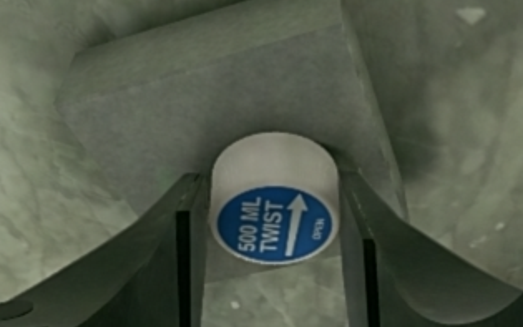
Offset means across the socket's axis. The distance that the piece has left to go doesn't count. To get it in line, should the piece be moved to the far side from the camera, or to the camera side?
To the far side from the camera, 5.4 mm.

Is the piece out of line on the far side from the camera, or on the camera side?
On the camera side, 5.4 mm.

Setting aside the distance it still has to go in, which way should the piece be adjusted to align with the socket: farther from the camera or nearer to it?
Farther

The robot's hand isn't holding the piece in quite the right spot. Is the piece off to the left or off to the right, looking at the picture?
It's off to the left.
